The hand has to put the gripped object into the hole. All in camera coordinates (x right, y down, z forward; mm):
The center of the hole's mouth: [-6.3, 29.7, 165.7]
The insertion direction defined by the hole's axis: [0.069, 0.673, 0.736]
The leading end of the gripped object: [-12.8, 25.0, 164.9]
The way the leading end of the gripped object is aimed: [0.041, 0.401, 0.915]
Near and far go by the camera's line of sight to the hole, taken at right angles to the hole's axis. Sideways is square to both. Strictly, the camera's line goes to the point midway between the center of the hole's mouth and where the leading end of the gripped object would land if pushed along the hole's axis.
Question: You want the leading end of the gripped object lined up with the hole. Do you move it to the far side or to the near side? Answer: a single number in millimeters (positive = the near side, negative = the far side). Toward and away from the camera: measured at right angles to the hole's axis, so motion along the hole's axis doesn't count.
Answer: 4

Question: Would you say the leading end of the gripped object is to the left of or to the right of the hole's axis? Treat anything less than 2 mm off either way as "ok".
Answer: left

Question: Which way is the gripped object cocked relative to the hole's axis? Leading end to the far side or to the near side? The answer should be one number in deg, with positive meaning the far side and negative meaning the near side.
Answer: 19
